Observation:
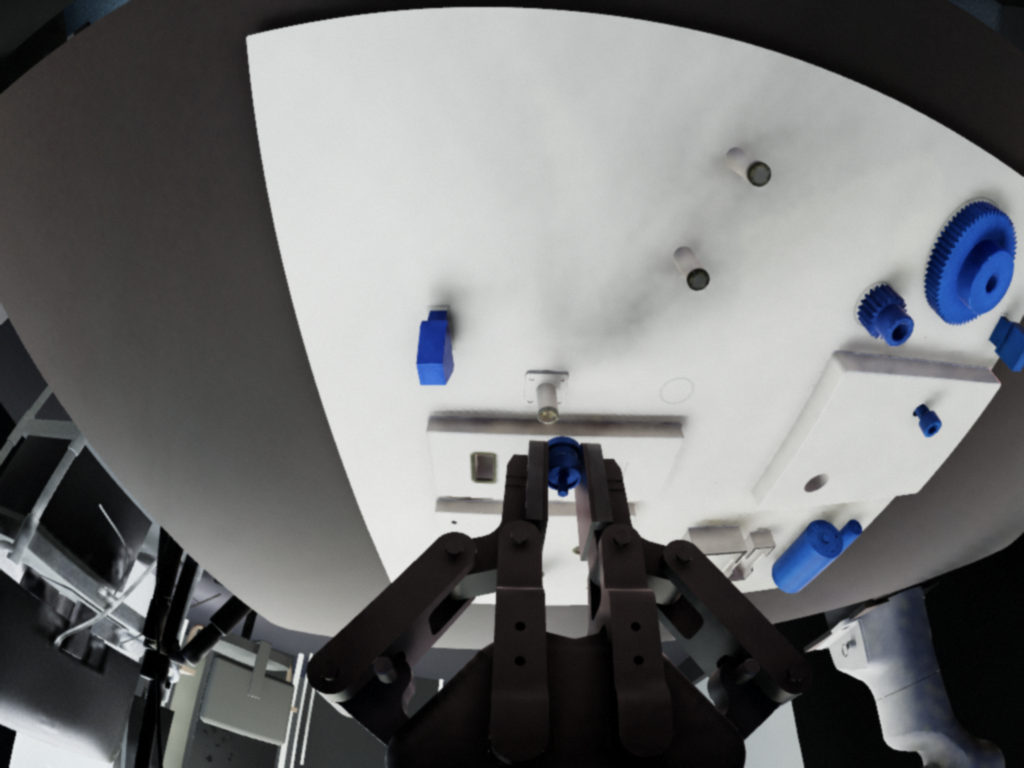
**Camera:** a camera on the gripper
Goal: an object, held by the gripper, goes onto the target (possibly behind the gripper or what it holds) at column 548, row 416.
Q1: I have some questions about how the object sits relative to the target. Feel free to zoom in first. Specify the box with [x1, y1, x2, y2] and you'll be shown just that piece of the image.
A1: [500, 380, 630, 510]
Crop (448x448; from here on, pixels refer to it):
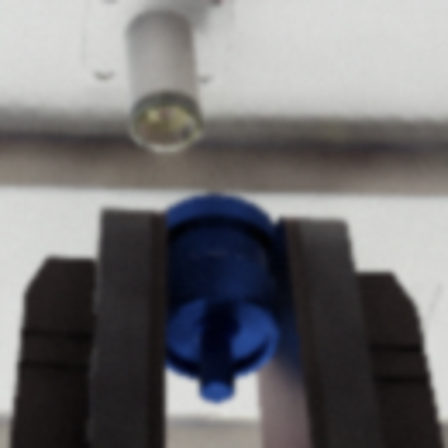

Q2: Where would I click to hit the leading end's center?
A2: [213, 237]

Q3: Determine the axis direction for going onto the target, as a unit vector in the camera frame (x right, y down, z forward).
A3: [0.01, -0.67, 0.75]

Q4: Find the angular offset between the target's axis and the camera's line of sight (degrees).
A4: 46

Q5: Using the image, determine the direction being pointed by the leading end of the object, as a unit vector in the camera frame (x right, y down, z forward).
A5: [0.05, -0.59, 0.81]

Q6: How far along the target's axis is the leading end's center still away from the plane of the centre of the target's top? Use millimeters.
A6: 14 mm

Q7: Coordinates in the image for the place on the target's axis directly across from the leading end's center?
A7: [172, 221]

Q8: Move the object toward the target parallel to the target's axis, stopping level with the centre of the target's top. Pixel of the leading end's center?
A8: [205, 143]

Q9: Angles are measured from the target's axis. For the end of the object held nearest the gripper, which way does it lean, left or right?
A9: left

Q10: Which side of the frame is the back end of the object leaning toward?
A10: Left

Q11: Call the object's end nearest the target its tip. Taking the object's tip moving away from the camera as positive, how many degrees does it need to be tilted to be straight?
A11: -6°

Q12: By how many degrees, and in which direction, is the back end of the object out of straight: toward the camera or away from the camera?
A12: 6°, toward the camera

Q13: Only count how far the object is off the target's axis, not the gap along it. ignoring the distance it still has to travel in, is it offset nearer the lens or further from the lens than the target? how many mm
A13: further from the lens, 3 mm

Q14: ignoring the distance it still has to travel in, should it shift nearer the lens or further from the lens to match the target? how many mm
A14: nearer the lens, 3 mm
